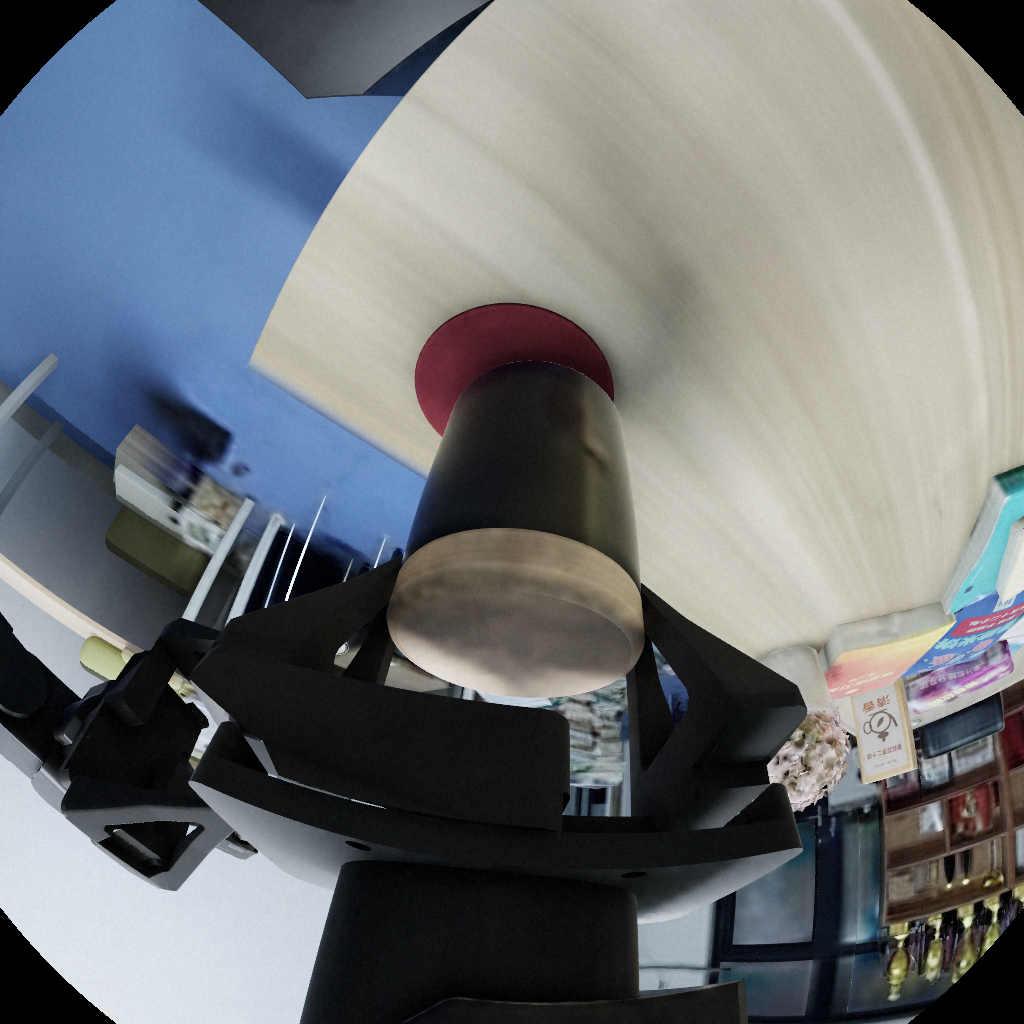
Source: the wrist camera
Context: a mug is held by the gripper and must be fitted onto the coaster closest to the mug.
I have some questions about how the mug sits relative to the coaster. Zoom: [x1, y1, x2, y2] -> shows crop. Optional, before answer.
[210, 290, 730, 810]
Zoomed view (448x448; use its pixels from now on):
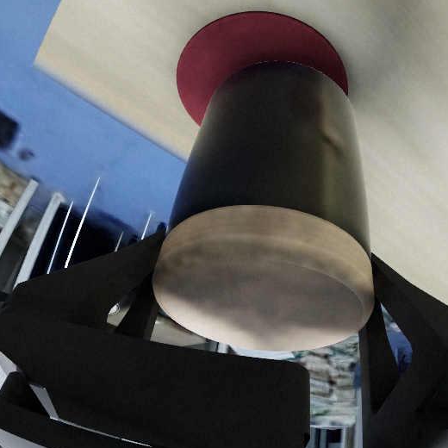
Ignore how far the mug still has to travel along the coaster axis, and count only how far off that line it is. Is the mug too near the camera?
No
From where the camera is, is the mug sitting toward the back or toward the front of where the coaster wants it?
back
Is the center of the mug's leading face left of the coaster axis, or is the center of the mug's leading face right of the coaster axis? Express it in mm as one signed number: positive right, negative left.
12.8
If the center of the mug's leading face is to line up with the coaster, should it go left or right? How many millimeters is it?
12.8 mm left
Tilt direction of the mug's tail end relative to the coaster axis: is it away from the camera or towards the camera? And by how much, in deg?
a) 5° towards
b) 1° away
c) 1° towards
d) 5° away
a
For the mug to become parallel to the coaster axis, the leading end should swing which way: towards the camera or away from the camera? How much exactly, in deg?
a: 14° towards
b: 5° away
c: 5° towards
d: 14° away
c
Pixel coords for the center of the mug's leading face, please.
[280, 128]
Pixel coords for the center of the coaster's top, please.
[261, 91]
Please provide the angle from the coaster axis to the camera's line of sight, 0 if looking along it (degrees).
36
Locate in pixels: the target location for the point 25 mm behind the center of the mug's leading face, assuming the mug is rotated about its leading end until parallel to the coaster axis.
[277, 162]
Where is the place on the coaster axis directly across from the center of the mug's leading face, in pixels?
[258, 109]
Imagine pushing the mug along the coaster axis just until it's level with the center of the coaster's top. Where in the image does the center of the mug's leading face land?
[282, 109]
